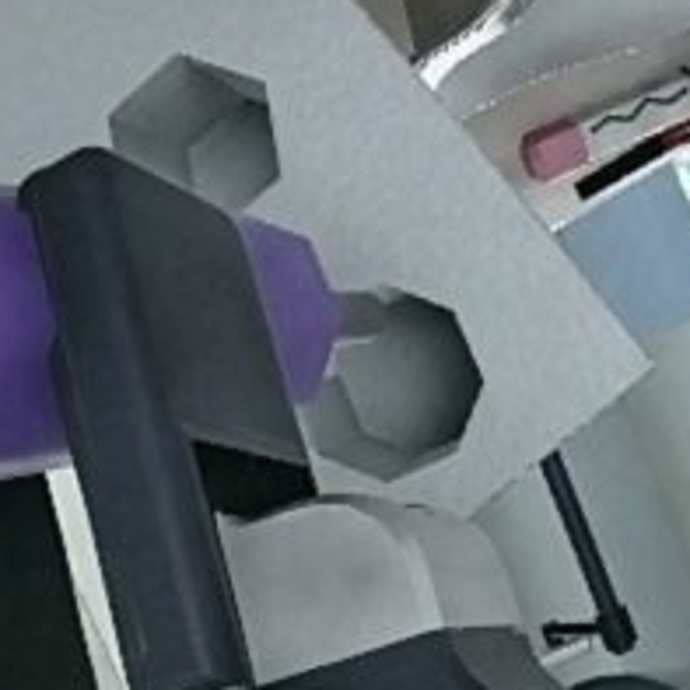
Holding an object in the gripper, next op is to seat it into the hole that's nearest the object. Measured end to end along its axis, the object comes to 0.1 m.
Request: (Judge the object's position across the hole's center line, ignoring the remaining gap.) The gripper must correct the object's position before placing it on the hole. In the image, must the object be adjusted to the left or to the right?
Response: To the right
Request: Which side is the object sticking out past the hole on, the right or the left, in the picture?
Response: left
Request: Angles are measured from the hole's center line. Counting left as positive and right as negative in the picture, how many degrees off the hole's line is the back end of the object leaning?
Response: 11°
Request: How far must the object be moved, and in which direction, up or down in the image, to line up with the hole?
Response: 8.0 mm down
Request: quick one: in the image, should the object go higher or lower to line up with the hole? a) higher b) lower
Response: b
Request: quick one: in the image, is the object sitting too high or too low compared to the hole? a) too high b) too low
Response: a
